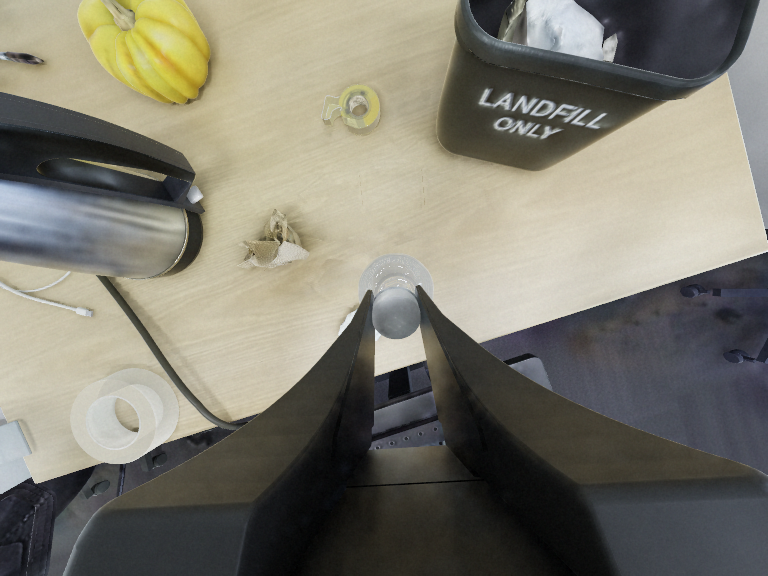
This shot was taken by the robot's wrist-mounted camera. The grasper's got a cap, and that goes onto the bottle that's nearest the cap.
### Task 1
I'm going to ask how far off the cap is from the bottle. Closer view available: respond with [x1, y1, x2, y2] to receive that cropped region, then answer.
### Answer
[350, 270, 450, 370]
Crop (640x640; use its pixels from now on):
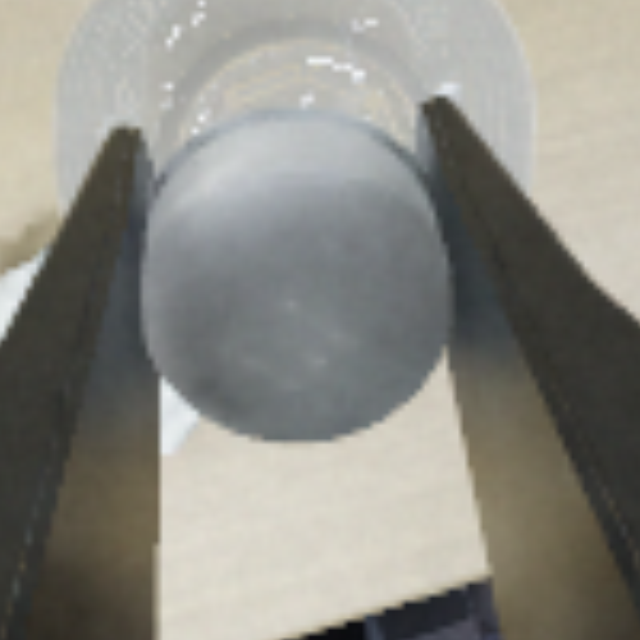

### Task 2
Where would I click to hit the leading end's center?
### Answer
[291, 251]

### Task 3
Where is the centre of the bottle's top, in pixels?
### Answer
[303, 176]

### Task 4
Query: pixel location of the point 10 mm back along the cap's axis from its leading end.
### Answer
[295, 301]

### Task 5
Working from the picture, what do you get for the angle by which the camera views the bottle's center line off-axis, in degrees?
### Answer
7°

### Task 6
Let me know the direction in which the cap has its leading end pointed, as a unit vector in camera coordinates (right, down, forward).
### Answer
[0.01, -0.34, 0.94]

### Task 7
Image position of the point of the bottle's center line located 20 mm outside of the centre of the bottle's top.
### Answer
[310, 202]

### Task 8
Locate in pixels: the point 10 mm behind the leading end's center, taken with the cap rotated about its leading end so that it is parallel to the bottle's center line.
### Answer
[294, 270]

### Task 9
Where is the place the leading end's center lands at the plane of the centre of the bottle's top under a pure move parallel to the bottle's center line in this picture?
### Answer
[289, 236]

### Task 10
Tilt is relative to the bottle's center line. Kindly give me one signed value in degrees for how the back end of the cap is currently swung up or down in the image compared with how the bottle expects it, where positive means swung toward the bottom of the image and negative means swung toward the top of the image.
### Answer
+16°

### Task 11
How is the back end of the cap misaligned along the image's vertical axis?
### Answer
Tilted down

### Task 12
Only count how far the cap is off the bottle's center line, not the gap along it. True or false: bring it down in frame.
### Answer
False

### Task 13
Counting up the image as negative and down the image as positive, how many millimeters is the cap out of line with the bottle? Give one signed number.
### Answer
+5.9 mm
